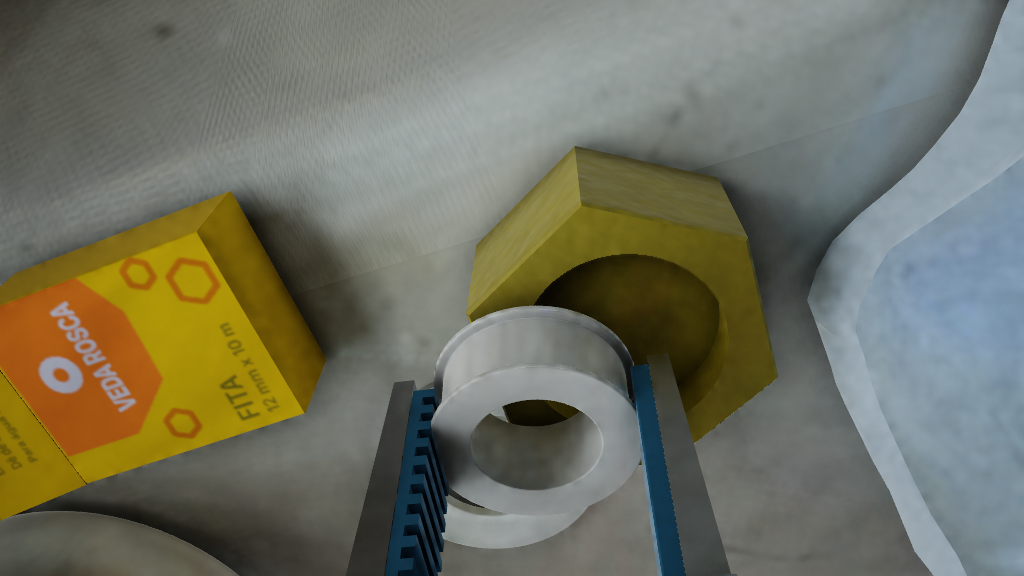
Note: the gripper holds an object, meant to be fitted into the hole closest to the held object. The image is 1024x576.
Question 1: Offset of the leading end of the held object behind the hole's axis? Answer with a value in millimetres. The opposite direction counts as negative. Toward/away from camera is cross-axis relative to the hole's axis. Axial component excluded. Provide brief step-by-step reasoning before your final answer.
Leading end at [534, 383], hole at [624, 347]
Gap along the axis ≈ 4.0 mm
Pushed straight in, it lands at [534, 371]
Its miss has a component of 17.9 px away from the viewer
Scale that way ≈ 4.64 px/mm
Offset = 17.9 / 4.64 = 3.9 mm
Answer: +3.9
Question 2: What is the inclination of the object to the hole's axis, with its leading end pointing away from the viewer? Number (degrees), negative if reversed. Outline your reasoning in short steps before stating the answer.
If it were straight, the object would be seen about 33° from end-on
It's seen about 44° from end-on
Its back end leans 44 - 33 = 11° away from the viewer, so its leading end points toward the viewer
Answer: -11
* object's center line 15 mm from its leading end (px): [536, 445]
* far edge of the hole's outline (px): [628, 431]
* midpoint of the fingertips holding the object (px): [535, 407]
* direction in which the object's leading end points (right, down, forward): [0.00, -0.61, 0.79]
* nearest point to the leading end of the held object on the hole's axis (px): [626, 359]
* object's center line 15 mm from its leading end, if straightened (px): [534, 432]
